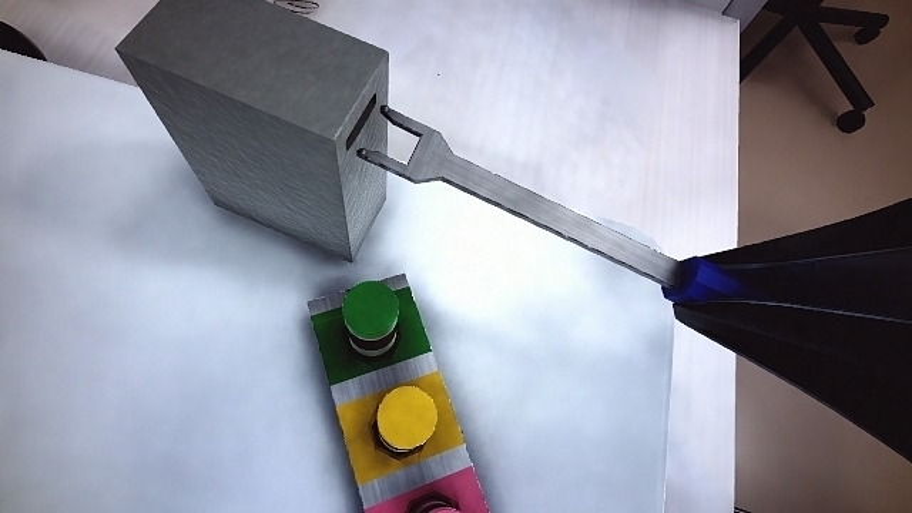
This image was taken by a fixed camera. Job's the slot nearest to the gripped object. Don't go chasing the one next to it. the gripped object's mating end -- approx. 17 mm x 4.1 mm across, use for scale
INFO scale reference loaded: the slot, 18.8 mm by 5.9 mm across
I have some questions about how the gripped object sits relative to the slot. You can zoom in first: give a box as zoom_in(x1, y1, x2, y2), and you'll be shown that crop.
zoom_in(310, 0, 590, 280)
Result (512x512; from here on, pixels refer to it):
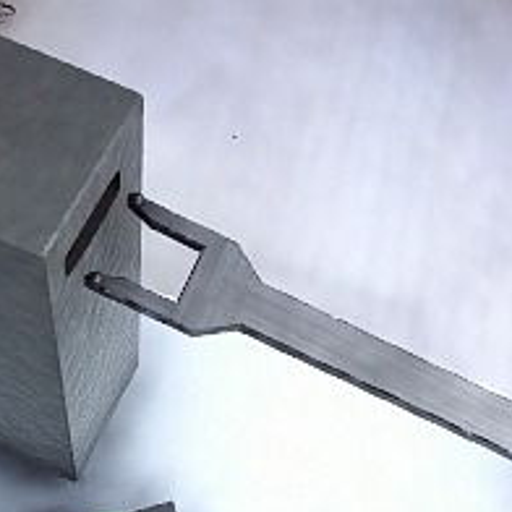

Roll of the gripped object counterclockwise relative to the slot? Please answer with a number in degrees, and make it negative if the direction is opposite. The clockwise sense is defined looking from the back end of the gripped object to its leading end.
9.2

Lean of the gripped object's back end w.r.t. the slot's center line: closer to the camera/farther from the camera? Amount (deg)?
Farther, 4.6 degrees

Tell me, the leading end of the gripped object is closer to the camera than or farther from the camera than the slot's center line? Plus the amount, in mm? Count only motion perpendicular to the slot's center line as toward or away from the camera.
Farther, 2.1 mm

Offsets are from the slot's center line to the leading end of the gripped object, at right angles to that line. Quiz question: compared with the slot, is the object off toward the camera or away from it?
Away from it

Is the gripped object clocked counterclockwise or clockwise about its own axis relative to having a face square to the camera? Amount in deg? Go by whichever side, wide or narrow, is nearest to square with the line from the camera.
Clockwise, 23.2 degrees

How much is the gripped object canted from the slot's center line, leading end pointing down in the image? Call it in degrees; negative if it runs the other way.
-2.7

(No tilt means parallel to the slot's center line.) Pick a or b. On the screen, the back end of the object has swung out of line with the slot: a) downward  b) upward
a
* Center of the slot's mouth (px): (93, 224)
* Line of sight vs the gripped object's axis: 78.9 degrees
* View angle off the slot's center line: 73.3 degrees
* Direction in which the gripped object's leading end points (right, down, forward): [-0.91, -0.42, -0.06]
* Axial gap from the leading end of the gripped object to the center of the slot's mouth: 2.0 mm
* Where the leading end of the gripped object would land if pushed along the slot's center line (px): (94, 231)
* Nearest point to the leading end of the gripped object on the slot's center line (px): (105, 229)
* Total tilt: 5.3 degrees
